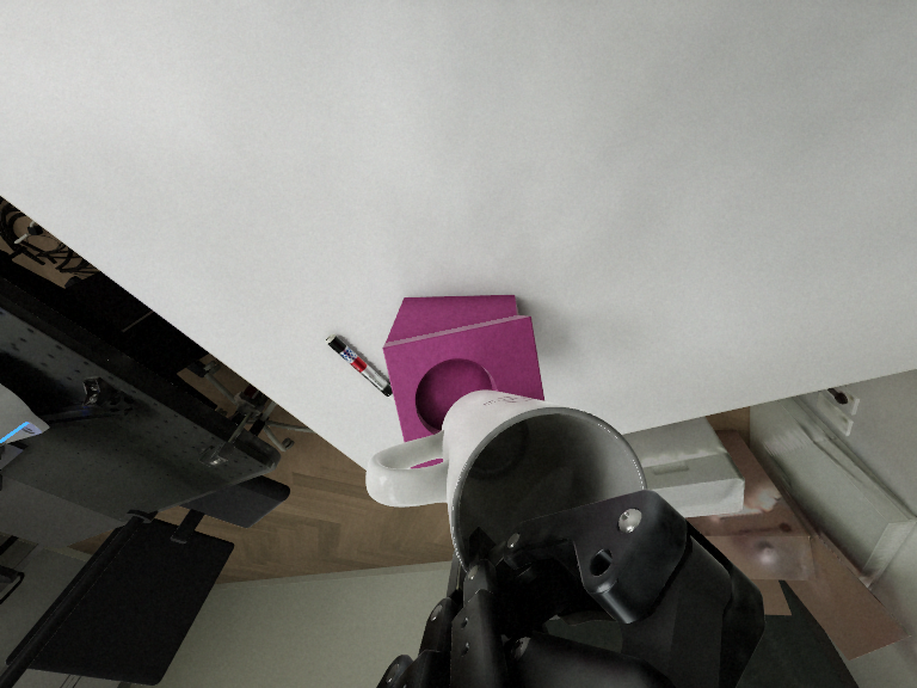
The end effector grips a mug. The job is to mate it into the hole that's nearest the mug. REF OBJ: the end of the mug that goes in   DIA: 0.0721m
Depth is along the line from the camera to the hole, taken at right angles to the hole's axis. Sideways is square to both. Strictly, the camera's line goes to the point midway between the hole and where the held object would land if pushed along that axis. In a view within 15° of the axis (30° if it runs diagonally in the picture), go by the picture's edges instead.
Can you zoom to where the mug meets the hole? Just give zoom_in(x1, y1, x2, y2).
zoom_in(310, 270, 670, 630)
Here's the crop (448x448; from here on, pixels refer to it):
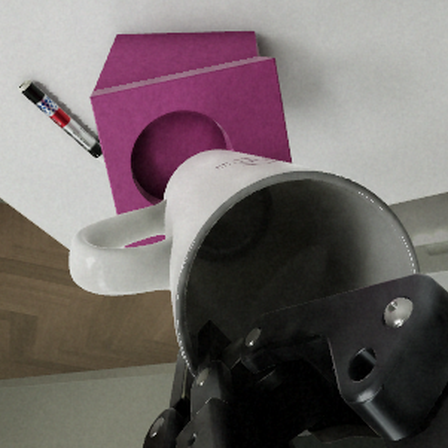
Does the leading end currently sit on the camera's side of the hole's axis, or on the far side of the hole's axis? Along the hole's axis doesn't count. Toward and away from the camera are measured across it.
far side
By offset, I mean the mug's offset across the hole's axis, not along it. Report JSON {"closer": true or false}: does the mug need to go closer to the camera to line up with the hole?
{"closer": true}
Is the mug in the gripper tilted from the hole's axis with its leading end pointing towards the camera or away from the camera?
away
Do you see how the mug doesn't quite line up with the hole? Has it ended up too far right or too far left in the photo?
It's ended up too far right.
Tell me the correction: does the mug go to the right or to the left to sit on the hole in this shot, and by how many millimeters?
To the left, 5 millimeters
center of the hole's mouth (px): (183, 162)
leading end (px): (217, 204)
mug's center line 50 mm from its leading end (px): (239, 228)
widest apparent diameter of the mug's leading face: 111 px
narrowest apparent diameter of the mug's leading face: 106 px
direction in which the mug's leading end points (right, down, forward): [-0.14, 0.03, 0.99]
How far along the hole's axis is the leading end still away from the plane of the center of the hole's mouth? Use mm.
Hard to tell from this far: about 19 to 49 mm. A closer look would settle it.
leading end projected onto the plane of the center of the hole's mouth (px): (207, 187)
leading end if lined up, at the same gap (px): (190, 176)
